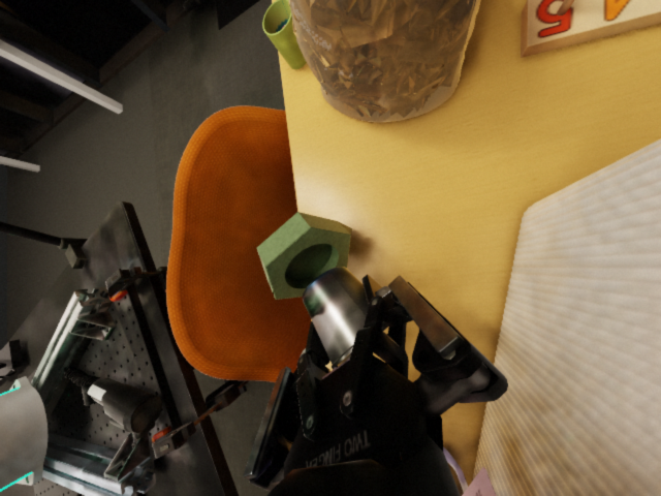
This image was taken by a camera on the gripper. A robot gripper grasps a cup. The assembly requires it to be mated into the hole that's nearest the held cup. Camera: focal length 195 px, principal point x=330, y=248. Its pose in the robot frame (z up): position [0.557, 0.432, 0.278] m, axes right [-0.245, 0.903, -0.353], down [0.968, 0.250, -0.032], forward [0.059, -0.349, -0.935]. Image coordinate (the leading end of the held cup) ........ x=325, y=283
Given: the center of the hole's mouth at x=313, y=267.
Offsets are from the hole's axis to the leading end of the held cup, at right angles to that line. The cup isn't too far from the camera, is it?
Yes, it is.
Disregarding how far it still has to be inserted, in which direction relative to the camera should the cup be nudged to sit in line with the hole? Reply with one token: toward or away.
toward
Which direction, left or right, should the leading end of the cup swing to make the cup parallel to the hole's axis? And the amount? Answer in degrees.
1 degree right
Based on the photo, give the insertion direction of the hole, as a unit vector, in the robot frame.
[-0.42, -0.82, -0.39]
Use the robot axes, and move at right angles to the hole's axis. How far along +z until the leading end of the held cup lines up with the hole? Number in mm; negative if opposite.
+15.7
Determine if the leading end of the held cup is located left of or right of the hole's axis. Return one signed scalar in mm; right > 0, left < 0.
+0.4
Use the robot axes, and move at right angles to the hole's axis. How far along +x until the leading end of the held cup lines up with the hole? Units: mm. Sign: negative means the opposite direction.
-9.8
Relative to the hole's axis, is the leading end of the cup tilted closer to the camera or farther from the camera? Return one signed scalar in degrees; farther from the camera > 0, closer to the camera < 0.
-10
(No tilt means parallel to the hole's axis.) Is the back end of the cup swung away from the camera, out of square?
Yes
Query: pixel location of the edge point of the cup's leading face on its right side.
x=346, y=268
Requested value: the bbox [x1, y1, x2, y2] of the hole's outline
[285, 243, 338, 288]
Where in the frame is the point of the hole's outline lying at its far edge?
x=322, y=280
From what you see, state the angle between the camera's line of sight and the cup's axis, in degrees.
69
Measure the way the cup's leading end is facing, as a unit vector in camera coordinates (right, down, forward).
[-0.55, -0.68, 0.48]
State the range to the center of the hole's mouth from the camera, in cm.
18.7 cm
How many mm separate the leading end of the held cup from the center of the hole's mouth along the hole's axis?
10.7 mm
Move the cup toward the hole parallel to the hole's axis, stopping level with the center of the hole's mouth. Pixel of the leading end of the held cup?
x=319, y=276
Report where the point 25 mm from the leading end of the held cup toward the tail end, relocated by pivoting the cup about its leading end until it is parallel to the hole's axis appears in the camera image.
x=338, y=303
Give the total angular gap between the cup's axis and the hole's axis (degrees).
10
